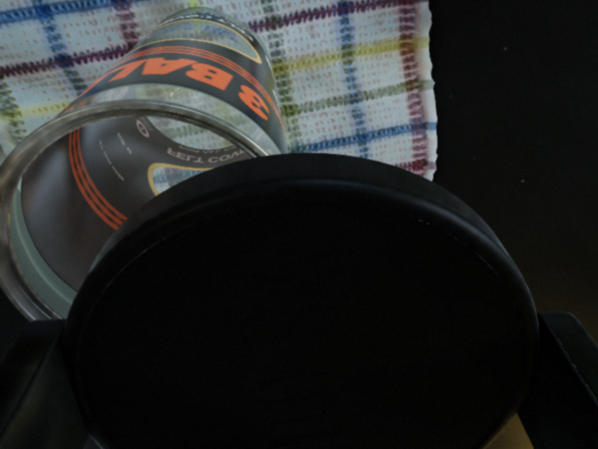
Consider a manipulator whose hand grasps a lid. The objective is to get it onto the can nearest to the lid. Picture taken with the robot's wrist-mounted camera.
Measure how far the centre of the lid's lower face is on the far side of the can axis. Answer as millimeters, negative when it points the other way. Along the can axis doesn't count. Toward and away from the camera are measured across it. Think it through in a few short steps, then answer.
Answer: Leading end at (304, 349), can at (154, 255)
Gap along the axis ≈ 36.7 mm
Pushed straight on, it lands at (289, 244)
Its miss has a component of 18.5 px to the near side
Scale that way ≈ 3.47 px/mm
Offset = 18.5 / 3.47 = 5.3 mm
Final answer: -5.3

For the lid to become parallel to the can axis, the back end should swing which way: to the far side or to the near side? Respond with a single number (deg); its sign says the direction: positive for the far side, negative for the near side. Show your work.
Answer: If it were straight, the lid would be seen about 44° from end-on
It's seen about 46° from end-on
Its back end leans 46 - 44 = 2° to the far side, so its leading end points to the near side
Final answer: -2
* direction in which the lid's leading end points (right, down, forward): [-0.06, -0.51, 0.86]
